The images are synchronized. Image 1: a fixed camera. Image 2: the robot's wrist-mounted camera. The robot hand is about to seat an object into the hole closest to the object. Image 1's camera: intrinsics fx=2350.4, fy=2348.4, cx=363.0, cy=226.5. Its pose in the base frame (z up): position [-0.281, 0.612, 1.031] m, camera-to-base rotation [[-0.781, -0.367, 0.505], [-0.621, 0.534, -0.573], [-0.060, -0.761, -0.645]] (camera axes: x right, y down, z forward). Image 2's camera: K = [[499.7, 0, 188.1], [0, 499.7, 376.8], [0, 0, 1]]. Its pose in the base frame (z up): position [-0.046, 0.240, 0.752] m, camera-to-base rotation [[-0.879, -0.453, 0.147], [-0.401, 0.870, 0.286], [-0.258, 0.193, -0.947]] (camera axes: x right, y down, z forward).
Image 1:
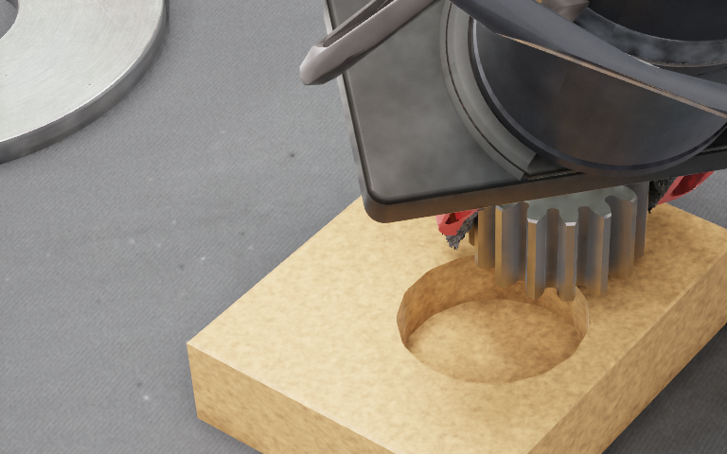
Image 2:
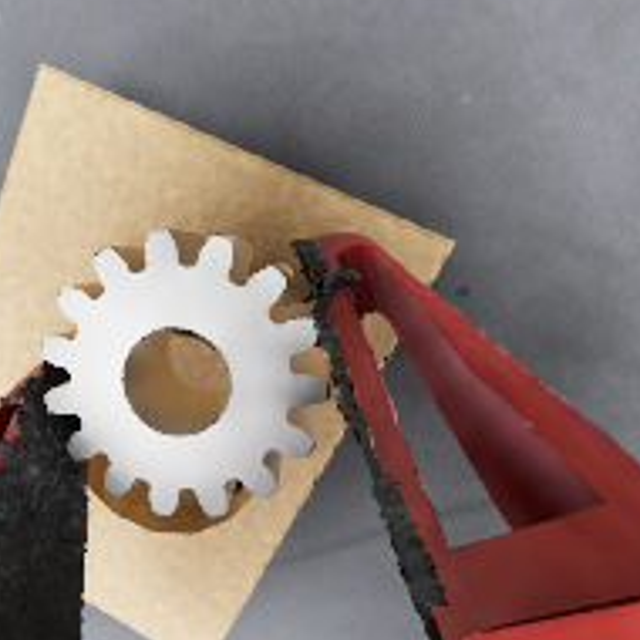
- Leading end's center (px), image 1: x=556, y=241
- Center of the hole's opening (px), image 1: x=492, y=316
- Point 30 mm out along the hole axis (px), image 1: x=489, y=220
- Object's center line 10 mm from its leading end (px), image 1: x=557, y=211
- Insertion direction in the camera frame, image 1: [0.06, 0.76, 0.65]
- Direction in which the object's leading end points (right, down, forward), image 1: [0.03, 0.74, 0.68]
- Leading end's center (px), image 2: x=208, y=351
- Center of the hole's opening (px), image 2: x=162, y=437
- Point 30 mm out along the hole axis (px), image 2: x=105, y=494
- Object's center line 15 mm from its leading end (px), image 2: x=191, y=368
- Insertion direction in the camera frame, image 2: [0.26, -0.19, 0.95]
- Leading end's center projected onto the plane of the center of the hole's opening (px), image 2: x=216, y=345
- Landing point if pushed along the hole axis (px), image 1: x=557, y=266
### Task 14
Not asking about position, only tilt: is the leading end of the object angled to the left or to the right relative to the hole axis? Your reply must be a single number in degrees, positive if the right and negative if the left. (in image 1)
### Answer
-1.6
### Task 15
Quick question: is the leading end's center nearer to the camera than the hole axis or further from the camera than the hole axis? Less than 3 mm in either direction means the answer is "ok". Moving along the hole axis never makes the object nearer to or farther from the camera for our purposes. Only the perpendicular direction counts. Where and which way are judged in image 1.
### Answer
Further
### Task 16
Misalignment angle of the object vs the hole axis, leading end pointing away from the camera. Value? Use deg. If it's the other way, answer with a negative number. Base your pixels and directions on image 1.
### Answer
2.3
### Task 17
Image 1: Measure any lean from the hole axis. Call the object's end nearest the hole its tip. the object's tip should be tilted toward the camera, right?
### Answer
yes
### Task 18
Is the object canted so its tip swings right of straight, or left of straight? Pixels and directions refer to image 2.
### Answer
Left
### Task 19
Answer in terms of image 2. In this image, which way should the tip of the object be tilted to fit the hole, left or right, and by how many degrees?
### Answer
Right, 2.0 degrees
